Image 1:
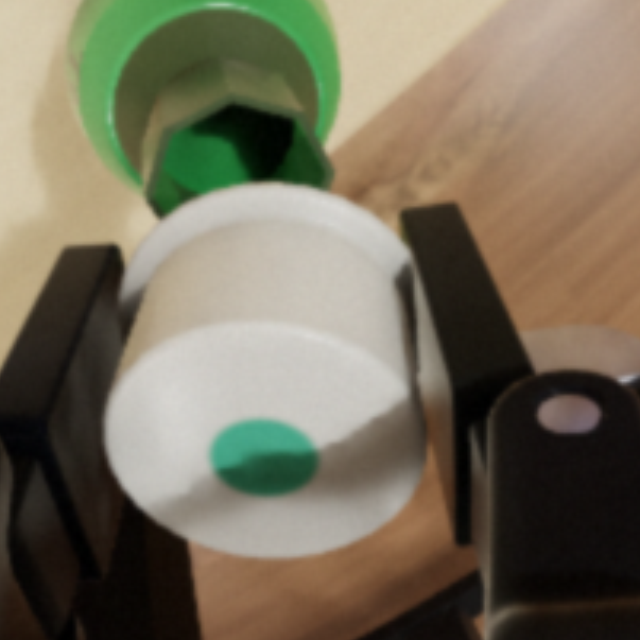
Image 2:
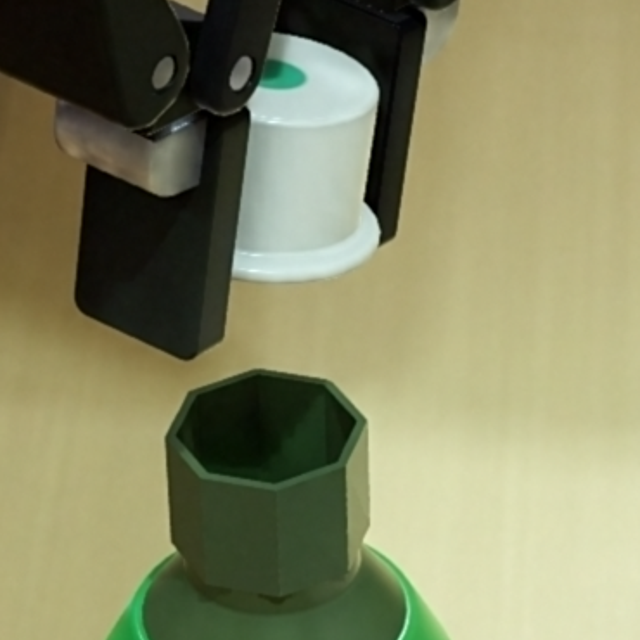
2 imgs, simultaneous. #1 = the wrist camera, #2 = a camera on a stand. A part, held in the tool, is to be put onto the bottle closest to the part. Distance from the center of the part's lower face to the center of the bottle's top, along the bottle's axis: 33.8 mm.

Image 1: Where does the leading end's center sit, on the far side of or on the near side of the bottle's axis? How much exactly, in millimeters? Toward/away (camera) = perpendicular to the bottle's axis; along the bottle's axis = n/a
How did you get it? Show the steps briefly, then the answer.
Image 1: leading end at (274, 322), bottle at (241, 185)
Image 2: leading end at (249, 226), bottle at (266, 428)
Let g be the gap along the axis, d the offset away from image 1's camera, and s the offset to the right in image 1
s ≈ -1.2 mm
In image 1 it looks 16.3 mm out along the axis: 0.43 g + 0.9 d + 0.01 s = 16.3
In image 2 it looks 28.2 mm out along the axis: 0.8 g + 0.31 d - 0.52 s = 28.2
Solving: g = 33.7 mm, d = 2.0 mm
So: Far side, 2.0 mm
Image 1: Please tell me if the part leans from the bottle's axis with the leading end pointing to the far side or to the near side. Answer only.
Far side
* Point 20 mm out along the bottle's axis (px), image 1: (261, 248)
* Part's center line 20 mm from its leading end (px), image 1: (264, 435)
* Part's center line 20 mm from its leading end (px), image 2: (268, 96)
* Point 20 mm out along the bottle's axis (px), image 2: (261, 315)
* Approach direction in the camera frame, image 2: [0.02, 0.77, 0.64]
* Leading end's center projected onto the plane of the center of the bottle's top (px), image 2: (257, 419)
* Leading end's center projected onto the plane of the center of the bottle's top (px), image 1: (237, 199)
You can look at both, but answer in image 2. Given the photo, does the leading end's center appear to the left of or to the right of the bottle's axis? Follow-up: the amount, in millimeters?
Left, 1.2 mm
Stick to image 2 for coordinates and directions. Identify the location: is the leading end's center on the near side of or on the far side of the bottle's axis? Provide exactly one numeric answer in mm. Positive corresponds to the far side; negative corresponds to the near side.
+2.1
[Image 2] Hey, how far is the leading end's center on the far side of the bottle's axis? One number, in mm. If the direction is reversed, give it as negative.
+2.1
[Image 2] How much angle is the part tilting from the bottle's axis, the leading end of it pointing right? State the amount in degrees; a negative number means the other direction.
-9
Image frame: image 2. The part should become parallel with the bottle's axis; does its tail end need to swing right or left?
Left
